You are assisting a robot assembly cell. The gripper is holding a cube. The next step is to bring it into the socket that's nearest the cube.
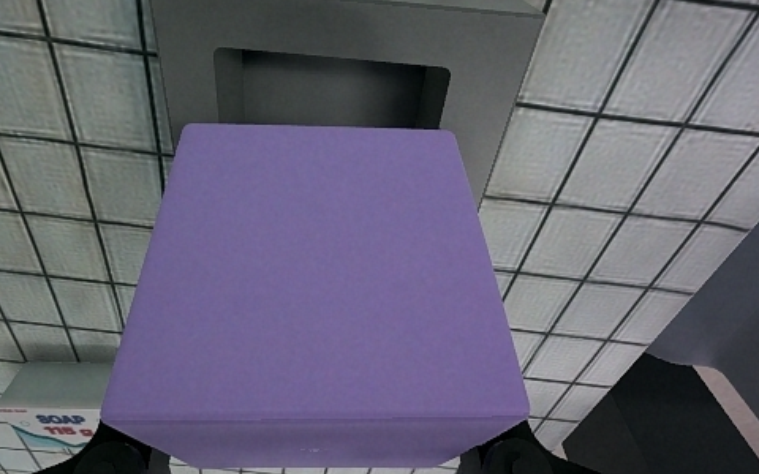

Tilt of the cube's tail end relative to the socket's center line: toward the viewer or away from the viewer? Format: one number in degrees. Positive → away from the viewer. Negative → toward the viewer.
16.4
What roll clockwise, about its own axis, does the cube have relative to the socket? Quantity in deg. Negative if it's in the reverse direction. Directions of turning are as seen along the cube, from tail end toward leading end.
-1.8
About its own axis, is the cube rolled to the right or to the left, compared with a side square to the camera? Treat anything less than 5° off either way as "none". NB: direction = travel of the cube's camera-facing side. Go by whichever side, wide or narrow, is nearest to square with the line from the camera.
none
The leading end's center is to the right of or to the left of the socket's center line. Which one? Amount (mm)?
left, 0.1 mm
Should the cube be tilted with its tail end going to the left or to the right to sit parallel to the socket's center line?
left
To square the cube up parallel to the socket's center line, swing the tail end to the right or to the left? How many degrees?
left, 4.4°
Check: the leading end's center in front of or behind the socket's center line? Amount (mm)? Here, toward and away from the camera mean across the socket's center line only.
behind, 5.8 mm
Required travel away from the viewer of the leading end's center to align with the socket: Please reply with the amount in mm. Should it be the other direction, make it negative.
-5.8
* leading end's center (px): (320, 205)
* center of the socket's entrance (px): (325, 160)
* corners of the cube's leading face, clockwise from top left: (181, 119), (460, 126), (410, 261), (225, 259)
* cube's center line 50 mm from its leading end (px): (318, 368)
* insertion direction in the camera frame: [0.04, -0.58, 0.81]
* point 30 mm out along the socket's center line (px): (320, 213)
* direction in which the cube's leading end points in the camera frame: [-0.01, -0.79, 0.61]
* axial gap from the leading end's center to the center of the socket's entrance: 18.2 mm
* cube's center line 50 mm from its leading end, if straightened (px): (306, 338)
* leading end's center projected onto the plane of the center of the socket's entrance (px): (324, 174)
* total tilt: 17.0°
